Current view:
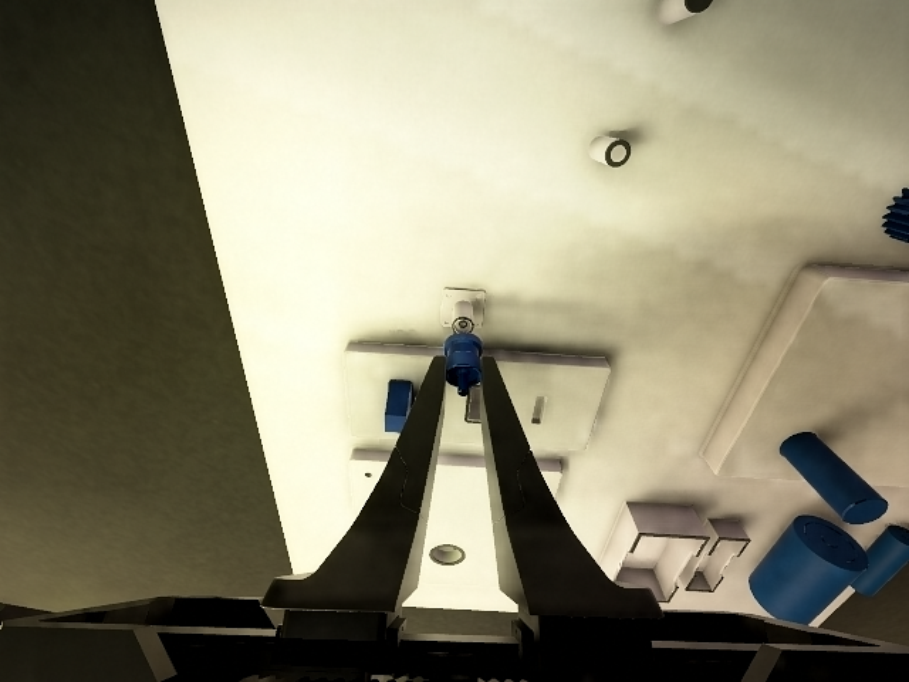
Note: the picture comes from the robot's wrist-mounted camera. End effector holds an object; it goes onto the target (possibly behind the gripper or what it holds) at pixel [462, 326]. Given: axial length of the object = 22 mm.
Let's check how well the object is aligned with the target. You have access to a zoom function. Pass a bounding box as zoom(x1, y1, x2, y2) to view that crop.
zoom(400, 300, 550, 450)
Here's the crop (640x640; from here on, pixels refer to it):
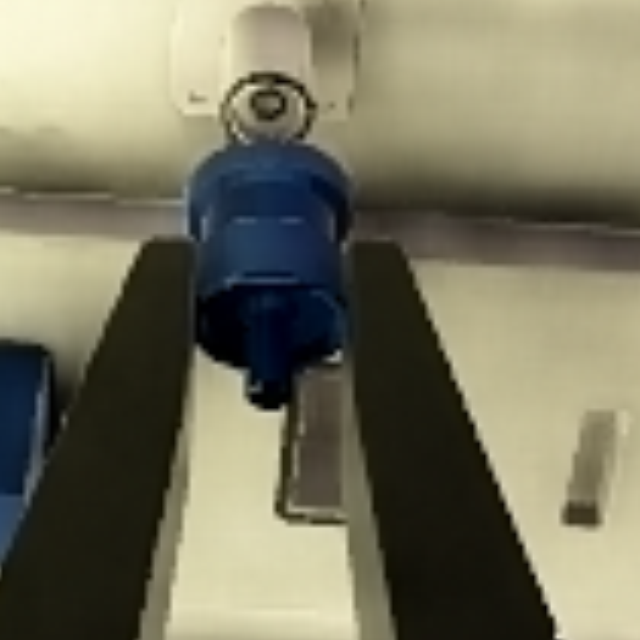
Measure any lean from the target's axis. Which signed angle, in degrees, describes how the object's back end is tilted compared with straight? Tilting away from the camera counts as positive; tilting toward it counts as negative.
+16°
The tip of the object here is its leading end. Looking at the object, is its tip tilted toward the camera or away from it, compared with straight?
toward
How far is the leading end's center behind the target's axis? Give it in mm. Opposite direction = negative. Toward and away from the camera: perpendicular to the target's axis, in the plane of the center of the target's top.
2.2
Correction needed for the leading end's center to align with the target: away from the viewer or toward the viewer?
toward
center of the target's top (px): (268, 115)
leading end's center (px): (268, 193)
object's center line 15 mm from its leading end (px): (269, 330)
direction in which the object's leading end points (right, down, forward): [0.01, -0.72, 0.69]
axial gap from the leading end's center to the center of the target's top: 10.1 mm
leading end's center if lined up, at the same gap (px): (268, 171)
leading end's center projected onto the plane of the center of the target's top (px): (268, 136)
